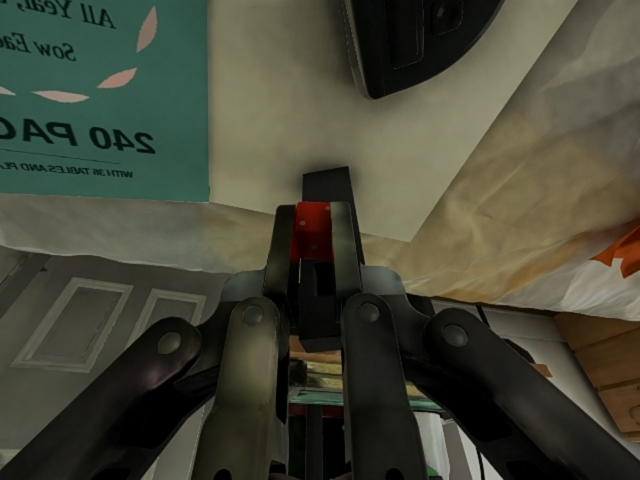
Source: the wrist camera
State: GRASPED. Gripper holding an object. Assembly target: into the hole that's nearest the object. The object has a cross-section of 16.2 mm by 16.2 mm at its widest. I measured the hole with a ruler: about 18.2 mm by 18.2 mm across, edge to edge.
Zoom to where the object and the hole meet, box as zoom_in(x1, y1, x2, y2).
zoom_in(260, 190, 400, 330)
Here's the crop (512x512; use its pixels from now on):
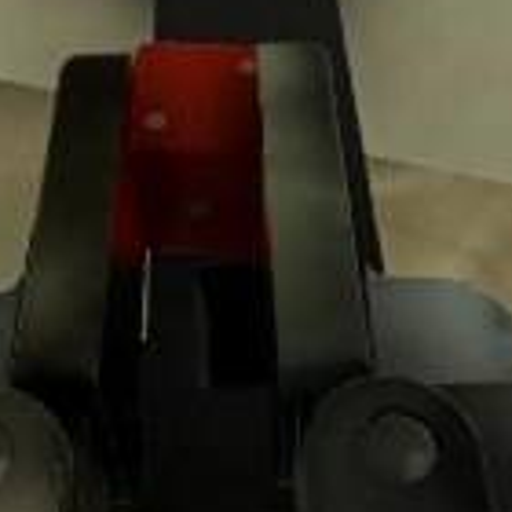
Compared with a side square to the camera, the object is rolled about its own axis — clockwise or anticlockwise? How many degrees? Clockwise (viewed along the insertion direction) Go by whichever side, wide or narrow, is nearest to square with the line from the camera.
Clockwise, 10°
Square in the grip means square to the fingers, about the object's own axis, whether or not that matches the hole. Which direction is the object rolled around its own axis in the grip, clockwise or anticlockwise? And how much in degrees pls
Clockwise, 7°
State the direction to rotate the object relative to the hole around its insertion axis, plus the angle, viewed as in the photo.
counterclockwise, 8°
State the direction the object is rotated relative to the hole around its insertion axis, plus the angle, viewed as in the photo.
clockwise, 8°
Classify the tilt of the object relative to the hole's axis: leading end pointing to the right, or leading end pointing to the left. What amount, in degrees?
Left, 9°
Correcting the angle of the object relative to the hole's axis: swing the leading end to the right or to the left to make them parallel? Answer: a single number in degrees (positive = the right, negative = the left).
9
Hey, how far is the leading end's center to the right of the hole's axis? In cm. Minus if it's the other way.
-0.2
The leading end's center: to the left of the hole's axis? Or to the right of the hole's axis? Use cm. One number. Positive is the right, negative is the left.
-0.2
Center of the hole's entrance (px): [265, 318]
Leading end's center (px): [210, 200]
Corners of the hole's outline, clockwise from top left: [194, 269], [330, 251], [345, 372], [195, 390]
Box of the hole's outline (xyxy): [194, 251, 345, 390]
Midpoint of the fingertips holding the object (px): [198, 120]
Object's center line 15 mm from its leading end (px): [204, 101]
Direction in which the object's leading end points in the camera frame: [0.04, 0.67, 0.74]
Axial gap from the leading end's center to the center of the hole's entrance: 2.2 cm
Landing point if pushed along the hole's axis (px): [244, 311]
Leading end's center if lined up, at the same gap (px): [234, 206]
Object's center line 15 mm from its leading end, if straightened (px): [181, 104]
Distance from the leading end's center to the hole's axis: 0.3 cm
